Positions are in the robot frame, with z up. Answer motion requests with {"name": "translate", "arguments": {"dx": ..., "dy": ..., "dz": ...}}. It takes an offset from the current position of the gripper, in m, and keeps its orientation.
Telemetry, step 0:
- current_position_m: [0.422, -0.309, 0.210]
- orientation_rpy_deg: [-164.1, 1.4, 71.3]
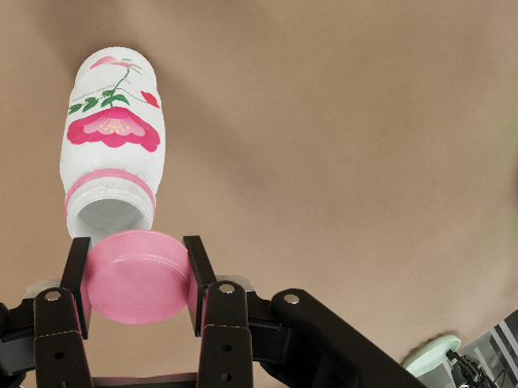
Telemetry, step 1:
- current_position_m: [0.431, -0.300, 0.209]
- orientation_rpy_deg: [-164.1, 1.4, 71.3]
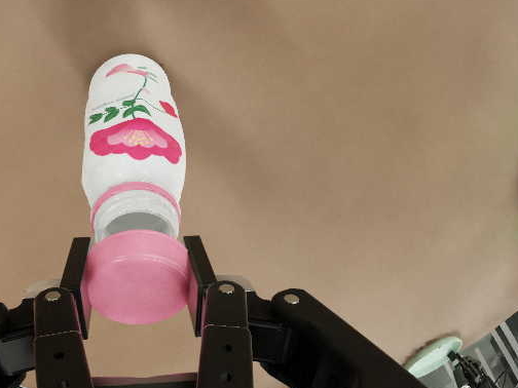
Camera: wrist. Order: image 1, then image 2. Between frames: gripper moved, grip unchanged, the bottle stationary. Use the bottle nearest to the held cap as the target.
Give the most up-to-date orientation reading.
[-164.1, 1.4, 71.3]
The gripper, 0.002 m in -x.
{"name": "translate", "arguments": {"dx": -0.002, "dy": 0.000, "dz": 0.000}}
